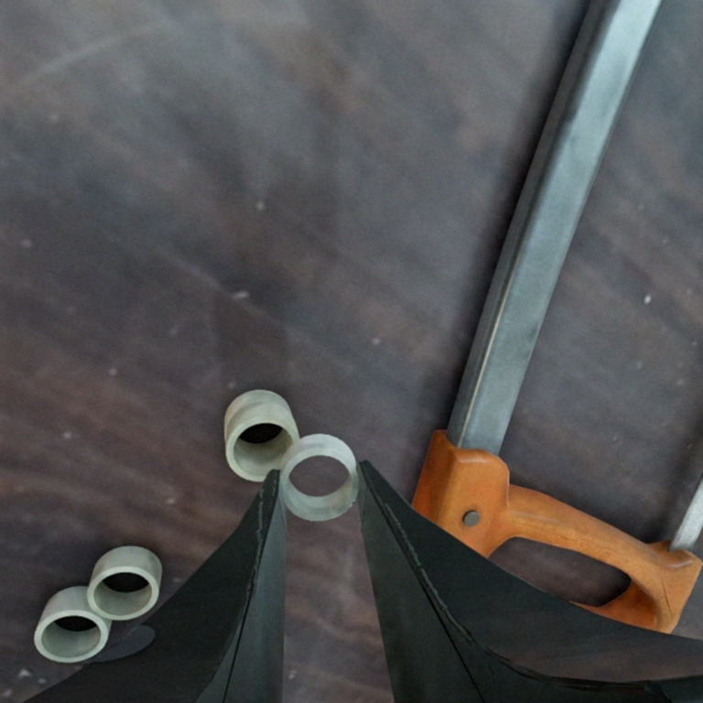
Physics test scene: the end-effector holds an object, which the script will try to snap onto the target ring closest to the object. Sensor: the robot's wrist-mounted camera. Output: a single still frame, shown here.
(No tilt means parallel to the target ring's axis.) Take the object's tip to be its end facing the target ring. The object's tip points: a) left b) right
b
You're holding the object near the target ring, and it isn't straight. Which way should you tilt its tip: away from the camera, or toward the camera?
toward
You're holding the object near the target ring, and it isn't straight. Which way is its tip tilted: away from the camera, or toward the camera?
away
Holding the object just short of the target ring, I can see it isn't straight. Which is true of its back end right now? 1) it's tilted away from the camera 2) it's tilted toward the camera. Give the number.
2
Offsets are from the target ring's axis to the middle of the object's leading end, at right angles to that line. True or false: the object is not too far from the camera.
False
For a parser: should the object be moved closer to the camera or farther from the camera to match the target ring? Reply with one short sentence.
It should be moved closer to the camera.
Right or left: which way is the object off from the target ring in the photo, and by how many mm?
Right, 13 mm
